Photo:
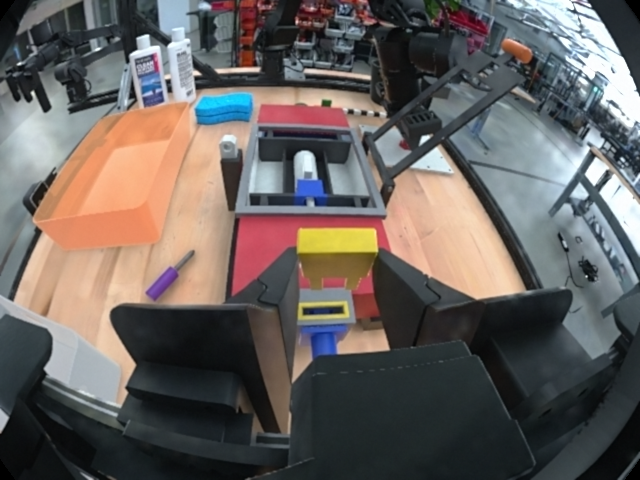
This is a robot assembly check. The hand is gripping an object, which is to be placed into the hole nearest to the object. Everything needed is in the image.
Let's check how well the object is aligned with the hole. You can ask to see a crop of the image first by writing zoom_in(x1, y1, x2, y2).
zoom_in(240, 180, 420, 360)
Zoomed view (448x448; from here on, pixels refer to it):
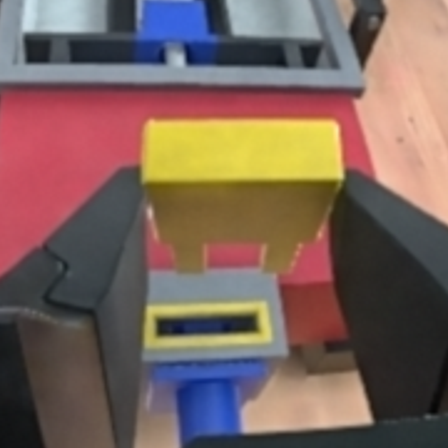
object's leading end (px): (232, 271)
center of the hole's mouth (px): (207, 324)
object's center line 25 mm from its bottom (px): (235, 233)
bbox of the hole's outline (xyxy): [154, 311, 261, 337]
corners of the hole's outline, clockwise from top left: (154, 314), (258, 311), (261, 333), (155, 337)
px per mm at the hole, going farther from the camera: 3.4
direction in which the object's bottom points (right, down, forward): [0.02, 0.47, 0.88]
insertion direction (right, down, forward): [-0.12, 0.61, 0.78]
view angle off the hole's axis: 24 degrees
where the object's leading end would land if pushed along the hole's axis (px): (215, 318)
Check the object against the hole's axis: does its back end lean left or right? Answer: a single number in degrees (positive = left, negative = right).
5
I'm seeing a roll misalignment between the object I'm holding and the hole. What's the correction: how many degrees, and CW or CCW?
5° CCW
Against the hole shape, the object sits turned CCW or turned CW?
CW
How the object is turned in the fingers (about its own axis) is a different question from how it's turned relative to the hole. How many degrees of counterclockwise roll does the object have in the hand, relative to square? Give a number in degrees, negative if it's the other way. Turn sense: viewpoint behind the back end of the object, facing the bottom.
-2
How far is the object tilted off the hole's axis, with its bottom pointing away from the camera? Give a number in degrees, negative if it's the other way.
12
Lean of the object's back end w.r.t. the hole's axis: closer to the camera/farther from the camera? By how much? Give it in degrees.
12 degrees closer
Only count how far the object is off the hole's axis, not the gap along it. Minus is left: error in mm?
1.5 mm
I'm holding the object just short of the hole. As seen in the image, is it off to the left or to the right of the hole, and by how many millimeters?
To the right, 1.5 mm
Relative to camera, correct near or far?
Near
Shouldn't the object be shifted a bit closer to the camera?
Yes
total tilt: 13 degrees
